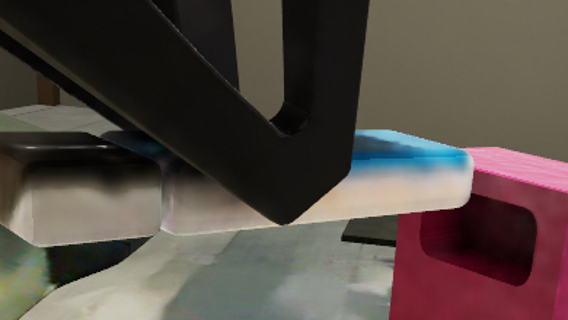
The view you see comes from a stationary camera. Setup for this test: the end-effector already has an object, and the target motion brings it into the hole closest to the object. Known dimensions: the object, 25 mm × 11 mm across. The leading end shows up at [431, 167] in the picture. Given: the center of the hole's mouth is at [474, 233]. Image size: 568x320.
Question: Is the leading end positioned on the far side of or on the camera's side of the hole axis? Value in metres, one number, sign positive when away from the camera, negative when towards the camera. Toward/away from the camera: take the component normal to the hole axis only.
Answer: 0.000
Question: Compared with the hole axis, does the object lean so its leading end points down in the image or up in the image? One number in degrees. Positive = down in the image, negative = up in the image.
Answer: 1
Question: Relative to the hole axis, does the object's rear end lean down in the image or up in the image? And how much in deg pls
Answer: up, 1 degree
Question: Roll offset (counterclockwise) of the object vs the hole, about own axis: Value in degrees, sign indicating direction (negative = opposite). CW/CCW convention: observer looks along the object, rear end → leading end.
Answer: -1
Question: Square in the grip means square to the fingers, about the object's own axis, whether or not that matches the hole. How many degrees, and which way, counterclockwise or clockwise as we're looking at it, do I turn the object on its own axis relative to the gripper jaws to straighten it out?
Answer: 8 degrees clockwise
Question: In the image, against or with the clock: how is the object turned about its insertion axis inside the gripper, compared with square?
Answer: against the clock
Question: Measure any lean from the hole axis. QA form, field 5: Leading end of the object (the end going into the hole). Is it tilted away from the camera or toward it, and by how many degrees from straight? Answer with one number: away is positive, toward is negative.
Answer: -4°
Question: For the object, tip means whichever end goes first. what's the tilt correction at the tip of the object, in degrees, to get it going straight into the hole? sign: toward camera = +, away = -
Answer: -4°
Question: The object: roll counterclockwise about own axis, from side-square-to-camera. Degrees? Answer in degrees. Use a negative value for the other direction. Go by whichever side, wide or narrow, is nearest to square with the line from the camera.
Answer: -14
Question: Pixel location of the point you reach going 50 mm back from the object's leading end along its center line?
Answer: [193, 178]
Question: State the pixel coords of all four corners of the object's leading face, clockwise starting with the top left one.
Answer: [392, 130], [480, 153], [473, 207], [388, 179]
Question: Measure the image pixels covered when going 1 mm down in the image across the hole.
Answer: 4.8
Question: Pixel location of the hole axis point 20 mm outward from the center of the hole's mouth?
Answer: [408, 244]
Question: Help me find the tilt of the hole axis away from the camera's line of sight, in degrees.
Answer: 39 degrees
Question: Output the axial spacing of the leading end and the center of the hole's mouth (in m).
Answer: 0.011 m
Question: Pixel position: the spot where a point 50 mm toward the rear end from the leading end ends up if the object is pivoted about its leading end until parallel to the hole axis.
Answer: [204, 181]
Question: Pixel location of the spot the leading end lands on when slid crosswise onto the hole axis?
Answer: [439, 239]
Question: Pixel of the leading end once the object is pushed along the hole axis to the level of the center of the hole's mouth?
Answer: [468, 165]
